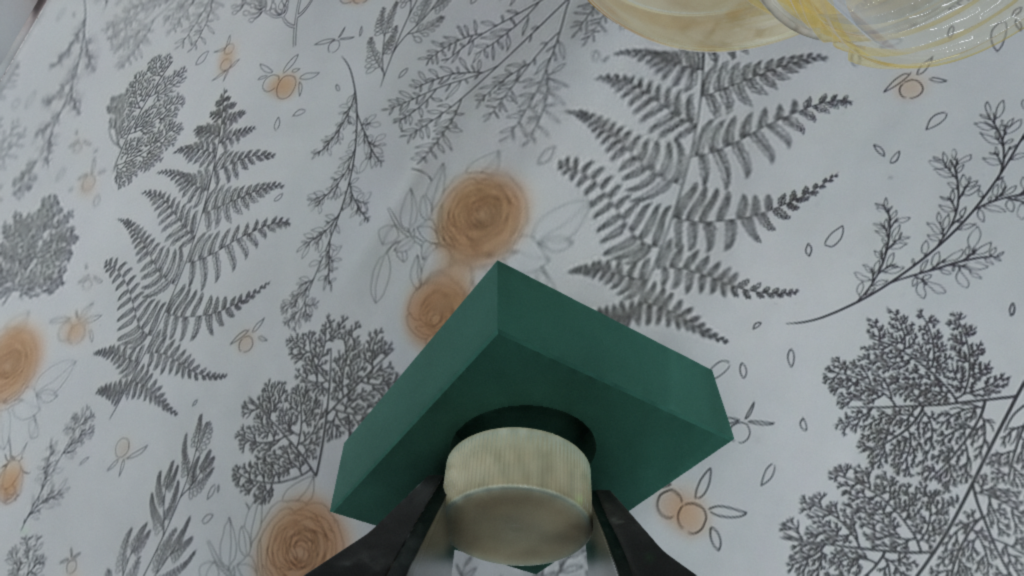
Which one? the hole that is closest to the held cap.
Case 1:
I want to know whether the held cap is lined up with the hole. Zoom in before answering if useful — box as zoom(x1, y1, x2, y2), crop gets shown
zoom(390, 296, 670, 576)
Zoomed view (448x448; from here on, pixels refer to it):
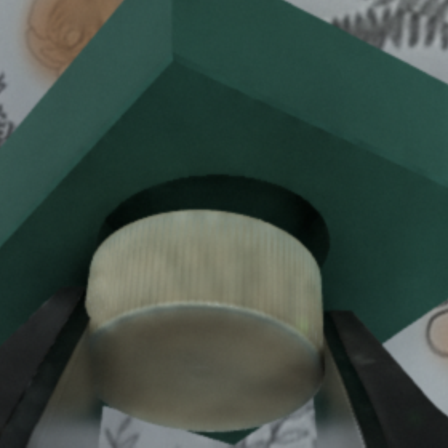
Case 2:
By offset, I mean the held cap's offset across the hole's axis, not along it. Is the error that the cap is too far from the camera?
Yes
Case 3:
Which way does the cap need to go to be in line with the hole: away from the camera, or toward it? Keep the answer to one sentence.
It needs to go toward the camera.
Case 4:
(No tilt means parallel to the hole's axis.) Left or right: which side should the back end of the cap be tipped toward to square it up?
Right
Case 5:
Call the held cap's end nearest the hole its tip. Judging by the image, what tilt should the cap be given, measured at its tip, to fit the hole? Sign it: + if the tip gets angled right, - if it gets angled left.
-4°
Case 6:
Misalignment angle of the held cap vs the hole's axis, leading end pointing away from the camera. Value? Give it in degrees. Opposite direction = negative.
1
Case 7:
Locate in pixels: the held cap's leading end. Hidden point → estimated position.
(205, 280)
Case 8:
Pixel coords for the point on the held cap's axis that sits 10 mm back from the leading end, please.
(201, 349)
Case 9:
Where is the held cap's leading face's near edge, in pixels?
(202, 208)
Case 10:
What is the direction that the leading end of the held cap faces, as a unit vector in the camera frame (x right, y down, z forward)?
[0.05, -0.65, 0.76]
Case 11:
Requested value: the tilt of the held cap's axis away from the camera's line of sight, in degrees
56°
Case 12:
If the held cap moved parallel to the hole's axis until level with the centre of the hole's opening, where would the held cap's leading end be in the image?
(204, 257)
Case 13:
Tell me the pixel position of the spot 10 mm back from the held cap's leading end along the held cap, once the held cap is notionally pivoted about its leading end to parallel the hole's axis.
(206, 350)
